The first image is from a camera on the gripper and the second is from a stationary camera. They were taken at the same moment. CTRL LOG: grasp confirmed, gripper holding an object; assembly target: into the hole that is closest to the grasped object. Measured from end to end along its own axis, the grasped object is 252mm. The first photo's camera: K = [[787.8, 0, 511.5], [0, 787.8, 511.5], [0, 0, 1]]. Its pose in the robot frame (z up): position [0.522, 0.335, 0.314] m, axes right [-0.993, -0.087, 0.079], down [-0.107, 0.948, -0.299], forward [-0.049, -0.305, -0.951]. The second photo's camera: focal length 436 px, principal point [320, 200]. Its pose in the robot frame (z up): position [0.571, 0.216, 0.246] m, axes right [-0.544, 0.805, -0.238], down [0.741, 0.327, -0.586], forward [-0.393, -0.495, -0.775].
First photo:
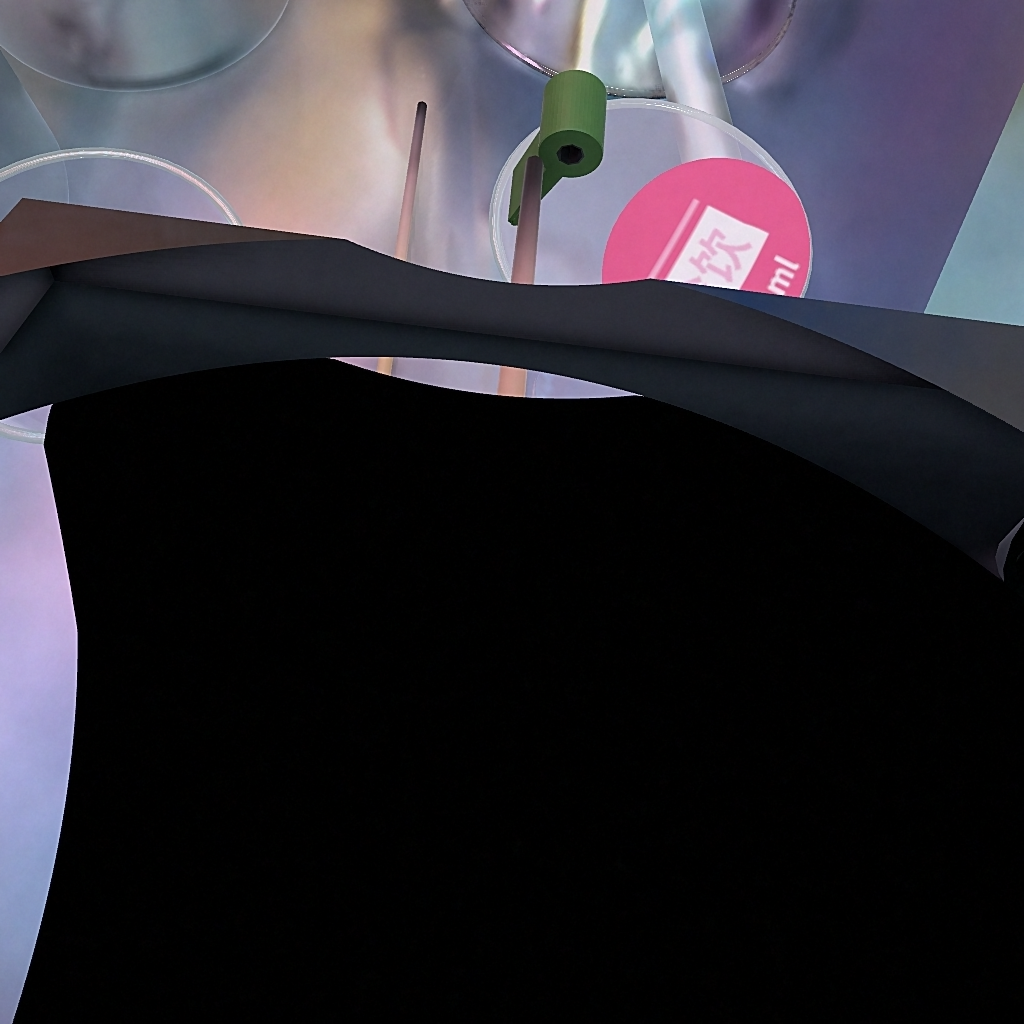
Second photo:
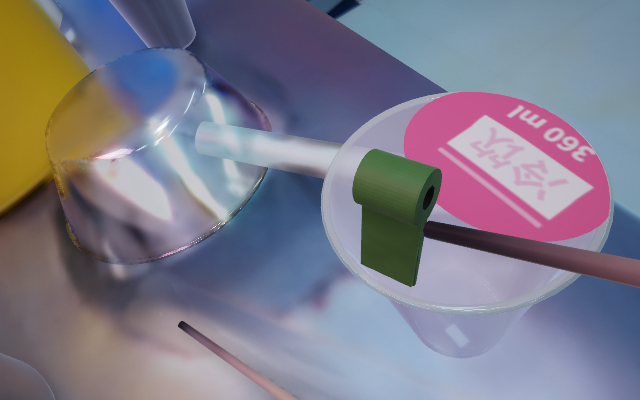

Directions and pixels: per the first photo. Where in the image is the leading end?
[534, 163]
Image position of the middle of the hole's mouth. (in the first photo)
[570, 154]
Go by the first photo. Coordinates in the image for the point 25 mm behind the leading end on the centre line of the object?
[528, 219]
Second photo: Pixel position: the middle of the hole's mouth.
[428, 197]
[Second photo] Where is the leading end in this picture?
[428, 229]
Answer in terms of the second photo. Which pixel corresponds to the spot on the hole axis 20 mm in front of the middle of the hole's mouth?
[501, 223]
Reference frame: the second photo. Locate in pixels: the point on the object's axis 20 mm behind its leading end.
[502, 245]
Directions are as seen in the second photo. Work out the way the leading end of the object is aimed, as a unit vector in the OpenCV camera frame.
[-0.68, -0.13, 0.72]
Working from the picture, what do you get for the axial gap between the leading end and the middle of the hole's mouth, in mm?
4.3
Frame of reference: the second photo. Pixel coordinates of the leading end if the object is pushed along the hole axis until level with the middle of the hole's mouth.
[413, 223]
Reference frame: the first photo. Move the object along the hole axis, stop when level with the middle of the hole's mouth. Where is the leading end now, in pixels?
[535, 150]
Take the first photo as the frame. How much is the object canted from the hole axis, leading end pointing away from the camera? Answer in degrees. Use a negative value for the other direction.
18.8
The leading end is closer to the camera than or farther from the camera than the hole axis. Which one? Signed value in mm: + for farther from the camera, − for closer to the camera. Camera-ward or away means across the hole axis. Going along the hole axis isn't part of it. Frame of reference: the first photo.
-0.4
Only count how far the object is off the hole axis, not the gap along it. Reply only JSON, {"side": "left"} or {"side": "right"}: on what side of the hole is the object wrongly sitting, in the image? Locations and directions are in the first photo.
{"side": "left"}
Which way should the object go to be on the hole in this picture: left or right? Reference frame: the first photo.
right
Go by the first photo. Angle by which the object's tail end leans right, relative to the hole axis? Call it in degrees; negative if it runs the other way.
0.3
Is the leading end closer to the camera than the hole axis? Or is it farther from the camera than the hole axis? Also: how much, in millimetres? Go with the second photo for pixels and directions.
4.5 mm closer
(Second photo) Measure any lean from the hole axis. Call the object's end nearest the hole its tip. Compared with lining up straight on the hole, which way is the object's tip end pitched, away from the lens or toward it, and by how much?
Away from the lens, 16.7°
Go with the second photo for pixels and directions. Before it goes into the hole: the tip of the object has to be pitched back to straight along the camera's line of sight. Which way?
Toward the lens
